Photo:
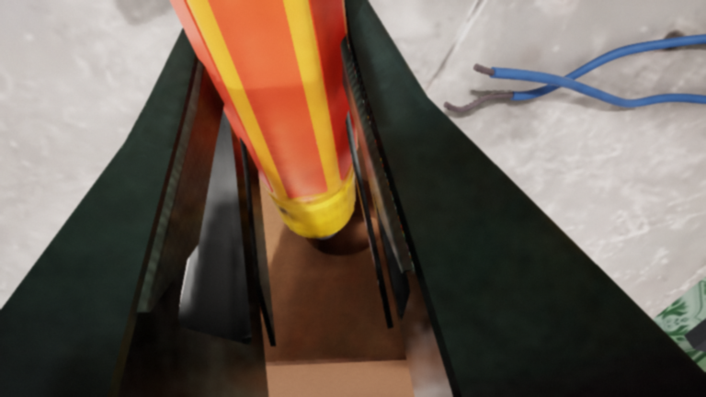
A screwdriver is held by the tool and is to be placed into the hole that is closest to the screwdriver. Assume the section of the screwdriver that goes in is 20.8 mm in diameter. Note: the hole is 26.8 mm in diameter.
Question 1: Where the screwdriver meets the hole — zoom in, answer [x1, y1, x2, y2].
[110, 30, 460, 380]
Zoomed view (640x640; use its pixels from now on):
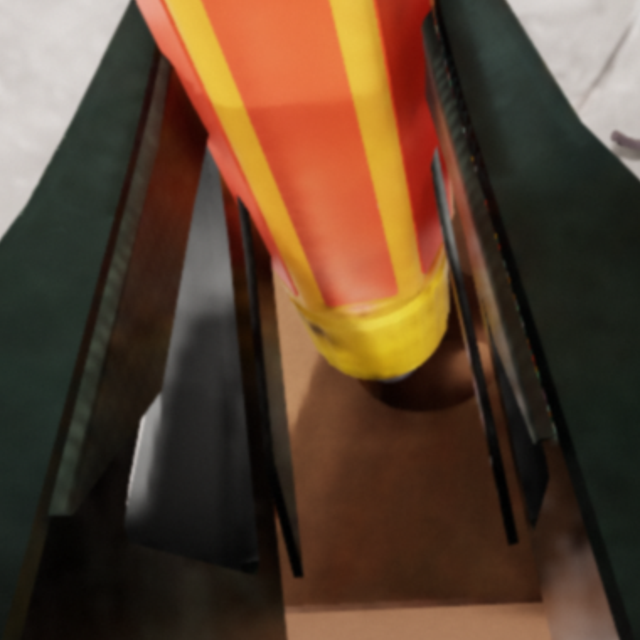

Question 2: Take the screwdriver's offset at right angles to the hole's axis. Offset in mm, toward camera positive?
1.3 mm

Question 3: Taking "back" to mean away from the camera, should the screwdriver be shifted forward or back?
back

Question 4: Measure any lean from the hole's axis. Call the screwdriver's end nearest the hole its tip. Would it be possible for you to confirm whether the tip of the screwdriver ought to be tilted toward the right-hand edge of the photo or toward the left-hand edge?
It ought to be tilted toward the right-hand edge.

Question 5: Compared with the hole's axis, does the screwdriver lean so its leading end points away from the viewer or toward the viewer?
Away

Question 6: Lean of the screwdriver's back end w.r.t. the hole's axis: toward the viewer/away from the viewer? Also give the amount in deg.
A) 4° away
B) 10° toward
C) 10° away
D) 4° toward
B

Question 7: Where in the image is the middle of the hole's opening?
[430, 337]

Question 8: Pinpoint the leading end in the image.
[391, 354]

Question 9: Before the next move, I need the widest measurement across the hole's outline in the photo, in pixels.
166

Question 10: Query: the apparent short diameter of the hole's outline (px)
137

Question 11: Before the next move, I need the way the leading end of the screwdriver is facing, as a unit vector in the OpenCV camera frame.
[0.07, 0.44, 0.89]

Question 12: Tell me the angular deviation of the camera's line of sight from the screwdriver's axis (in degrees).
24

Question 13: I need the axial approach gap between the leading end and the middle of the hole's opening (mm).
1.2
